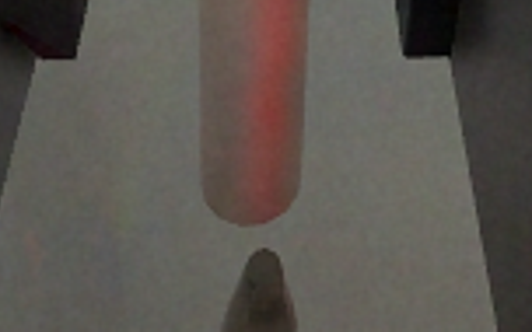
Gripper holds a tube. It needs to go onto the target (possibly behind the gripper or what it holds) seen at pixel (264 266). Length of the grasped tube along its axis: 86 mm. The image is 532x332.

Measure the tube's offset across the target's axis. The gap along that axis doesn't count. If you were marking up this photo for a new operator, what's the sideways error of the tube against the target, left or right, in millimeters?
Left, 2.2 mm
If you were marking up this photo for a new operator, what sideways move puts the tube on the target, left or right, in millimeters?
Right, 2.2 mm
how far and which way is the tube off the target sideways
2.2 mm left
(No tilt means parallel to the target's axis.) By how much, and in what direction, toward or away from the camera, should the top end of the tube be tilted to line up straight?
5° toward the camera
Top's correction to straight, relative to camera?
5° toward the camera.
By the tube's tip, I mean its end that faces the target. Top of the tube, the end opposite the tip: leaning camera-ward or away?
Away
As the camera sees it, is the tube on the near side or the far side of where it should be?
the far side
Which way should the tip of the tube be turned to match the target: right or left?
Left
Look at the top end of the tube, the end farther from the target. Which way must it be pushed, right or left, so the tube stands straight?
Right
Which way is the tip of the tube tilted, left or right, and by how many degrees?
Right, 2 degrees
